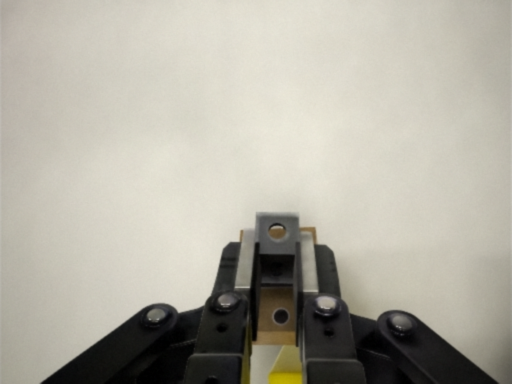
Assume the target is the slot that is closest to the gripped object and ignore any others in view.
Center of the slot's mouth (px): (281, 280)
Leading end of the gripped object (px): (276, 279)
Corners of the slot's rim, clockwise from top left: (260, 274), (304, 273), (304, 286), (259, 287)
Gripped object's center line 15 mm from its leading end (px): (277, 264)
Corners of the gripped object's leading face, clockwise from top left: (257, 275), (296, 276), (296, 283), (257, 282)
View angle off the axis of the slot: 23°
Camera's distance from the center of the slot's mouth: 17.1 cm
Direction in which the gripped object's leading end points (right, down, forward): [0.04, 0.55, 0.83]
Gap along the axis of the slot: 2.5 mm
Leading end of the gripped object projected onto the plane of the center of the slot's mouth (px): (277, 282)
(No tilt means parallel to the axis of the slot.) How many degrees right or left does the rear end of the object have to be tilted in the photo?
8° left.
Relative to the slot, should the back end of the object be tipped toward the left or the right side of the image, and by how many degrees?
Toward the left side, 8 degrees
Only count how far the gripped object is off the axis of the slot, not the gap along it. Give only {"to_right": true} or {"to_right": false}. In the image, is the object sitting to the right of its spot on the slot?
{"to_right": false}
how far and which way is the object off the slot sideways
1.7 mm left
